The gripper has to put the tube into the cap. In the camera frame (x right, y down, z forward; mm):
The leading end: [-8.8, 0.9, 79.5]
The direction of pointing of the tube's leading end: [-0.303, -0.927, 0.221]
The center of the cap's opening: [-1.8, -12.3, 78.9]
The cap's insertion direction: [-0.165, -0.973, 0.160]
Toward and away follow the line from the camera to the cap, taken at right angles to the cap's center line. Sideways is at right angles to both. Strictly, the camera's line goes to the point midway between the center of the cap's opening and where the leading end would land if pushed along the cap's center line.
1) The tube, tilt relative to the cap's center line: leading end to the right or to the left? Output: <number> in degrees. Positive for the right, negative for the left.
-8.1
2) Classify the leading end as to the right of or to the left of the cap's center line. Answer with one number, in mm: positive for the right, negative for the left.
-8.9
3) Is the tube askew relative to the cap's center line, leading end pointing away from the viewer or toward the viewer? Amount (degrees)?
4.2° away
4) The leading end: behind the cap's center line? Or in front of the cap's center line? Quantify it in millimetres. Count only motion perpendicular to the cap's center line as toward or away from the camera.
3.0 mm behind
